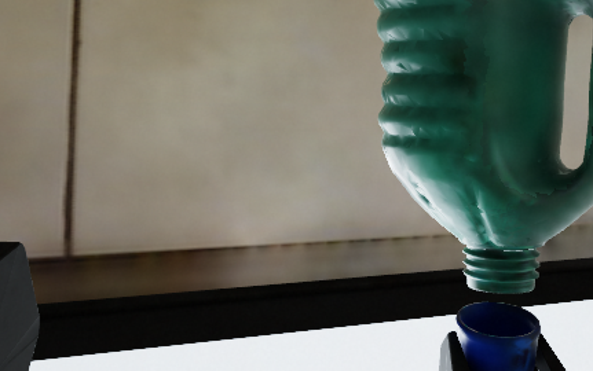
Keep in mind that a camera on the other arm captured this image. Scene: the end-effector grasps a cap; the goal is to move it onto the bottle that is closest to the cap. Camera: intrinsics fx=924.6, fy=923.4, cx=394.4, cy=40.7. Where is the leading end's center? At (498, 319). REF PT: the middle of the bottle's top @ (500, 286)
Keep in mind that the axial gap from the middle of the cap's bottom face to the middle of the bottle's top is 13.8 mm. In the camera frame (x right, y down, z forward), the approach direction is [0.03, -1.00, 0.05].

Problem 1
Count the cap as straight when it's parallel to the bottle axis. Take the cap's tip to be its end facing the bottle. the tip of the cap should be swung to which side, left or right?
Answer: left

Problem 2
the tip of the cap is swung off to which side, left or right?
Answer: right

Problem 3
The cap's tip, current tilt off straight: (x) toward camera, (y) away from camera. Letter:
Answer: x

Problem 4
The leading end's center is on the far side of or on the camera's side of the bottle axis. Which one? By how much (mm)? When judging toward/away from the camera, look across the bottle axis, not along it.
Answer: Unclear from this view: probably between 2.0 mm to the camera's side and 10.0 mm to the far side. A closer look or another angle would help.

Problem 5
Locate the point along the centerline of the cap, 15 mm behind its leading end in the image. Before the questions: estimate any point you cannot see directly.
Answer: (495, 353)

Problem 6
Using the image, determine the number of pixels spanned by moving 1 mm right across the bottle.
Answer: 2.5

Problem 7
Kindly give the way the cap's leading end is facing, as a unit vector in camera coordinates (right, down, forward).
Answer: [0.06, -0.99, -0.14]

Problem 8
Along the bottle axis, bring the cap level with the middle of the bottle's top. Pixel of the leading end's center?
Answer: (498, 285)

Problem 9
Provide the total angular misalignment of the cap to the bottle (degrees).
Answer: 11 degrees
